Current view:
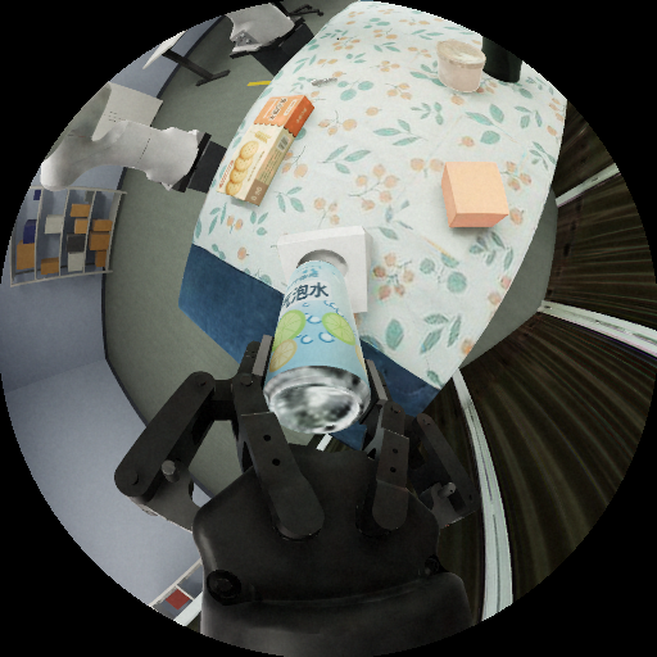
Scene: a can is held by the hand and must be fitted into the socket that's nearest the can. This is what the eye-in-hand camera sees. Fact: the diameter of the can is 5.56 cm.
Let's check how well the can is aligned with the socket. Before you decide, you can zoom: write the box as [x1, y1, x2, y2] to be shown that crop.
[140, 120, 470, 450]
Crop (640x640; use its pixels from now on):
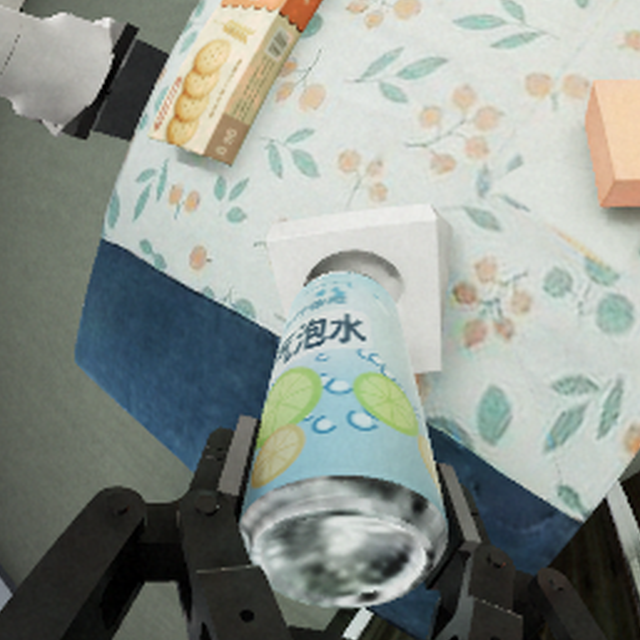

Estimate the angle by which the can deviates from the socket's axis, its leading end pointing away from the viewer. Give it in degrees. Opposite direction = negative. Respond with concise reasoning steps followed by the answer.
Leading end at [343, 316]
50 mm back along its center line: [343, 366]
If it were straight, that would be at [341, 379]
The difference has a component of 12.3 px toward the viewer
At about 1.81 px/mm, that's 12.3 / 1.81 = 6.8 mm
Its rear end leans asin(6.8 / 50) = 8° that way, so its leading end points away from the viewer
Answer: 8

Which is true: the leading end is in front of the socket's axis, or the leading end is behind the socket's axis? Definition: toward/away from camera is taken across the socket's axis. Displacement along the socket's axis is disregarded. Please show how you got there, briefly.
Leading end at [343, 316], socket at [354, 297]
Gap along the axis ≈ 33.7 mm
Pushed straight in, it lands at [344, 285]
Its miss has a component of 11.9 px toward the viewer
Scale that way ≈ 1.48 px/mm
Offset = 11.9 / 1.48 = 8.0 mm
Answer: In front
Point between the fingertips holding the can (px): [341, 470]
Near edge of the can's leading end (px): [344, 269]
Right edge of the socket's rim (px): [406, 298]
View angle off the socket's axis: 30°
